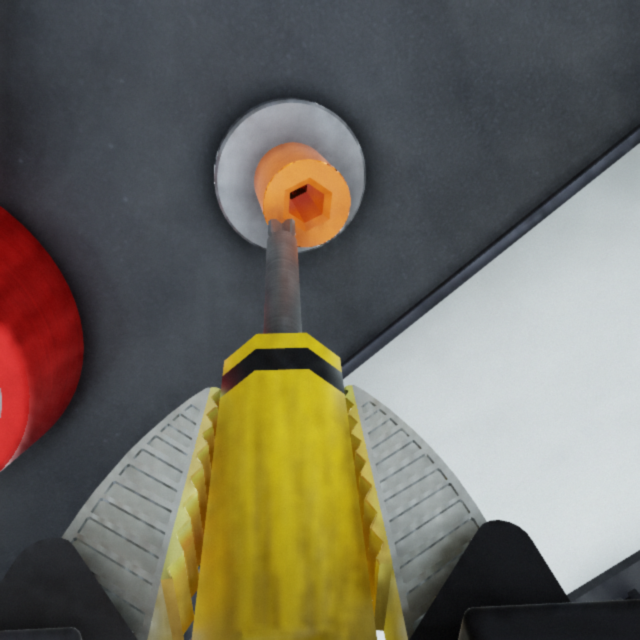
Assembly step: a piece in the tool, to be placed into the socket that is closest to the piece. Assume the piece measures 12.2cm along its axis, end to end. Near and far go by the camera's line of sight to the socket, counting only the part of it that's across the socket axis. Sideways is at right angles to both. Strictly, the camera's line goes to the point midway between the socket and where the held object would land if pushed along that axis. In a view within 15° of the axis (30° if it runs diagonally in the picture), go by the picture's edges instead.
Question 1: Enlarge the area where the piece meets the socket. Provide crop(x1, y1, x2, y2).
crop(200, 130, 370, 300)
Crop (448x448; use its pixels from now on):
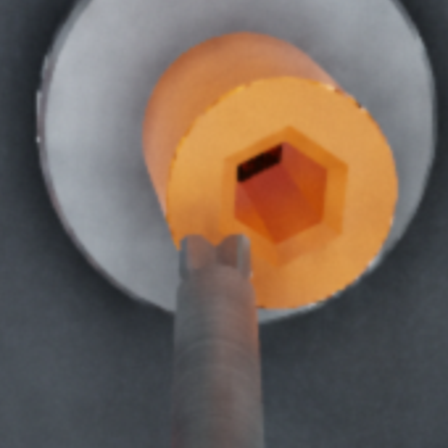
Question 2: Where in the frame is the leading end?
[215, 256]
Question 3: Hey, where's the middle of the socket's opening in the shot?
[283, 198]
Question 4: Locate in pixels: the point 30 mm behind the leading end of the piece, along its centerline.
[216, 401]
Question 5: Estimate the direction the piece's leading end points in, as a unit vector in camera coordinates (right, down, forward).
[-0.06, -0.62, 0.78]
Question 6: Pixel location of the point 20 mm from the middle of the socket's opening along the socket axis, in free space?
[316, 248]
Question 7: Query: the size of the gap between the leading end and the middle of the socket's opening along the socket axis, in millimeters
4.2 mm
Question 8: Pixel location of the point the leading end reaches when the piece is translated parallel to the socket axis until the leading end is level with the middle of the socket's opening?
[211, 246]
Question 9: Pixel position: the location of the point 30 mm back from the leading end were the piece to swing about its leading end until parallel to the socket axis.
[256, 348]
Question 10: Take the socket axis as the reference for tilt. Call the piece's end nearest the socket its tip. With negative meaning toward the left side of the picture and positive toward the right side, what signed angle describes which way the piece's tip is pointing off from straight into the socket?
+12°
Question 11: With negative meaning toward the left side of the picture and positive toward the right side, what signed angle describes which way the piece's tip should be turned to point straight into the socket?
-12°
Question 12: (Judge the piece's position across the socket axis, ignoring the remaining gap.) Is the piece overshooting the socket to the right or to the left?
left
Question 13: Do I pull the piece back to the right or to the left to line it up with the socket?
right
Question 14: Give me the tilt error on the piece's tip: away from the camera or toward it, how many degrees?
Toward the camera, 7°
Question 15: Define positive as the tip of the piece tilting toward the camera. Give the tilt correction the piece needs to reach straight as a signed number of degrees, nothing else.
-7
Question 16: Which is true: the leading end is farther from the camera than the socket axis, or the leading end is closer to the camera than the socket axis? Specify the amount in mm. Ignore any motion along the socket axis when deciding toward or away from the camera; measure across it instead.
Farther, 0.9 mm
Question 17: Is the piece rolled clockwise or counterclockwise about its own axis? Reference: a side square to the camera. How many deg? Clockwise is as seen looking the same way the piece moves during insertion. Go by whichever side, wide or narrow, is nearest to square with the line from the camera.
Counterclockwise, 1 deg
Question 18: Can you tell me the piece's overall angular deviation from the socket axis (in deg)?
13 deg
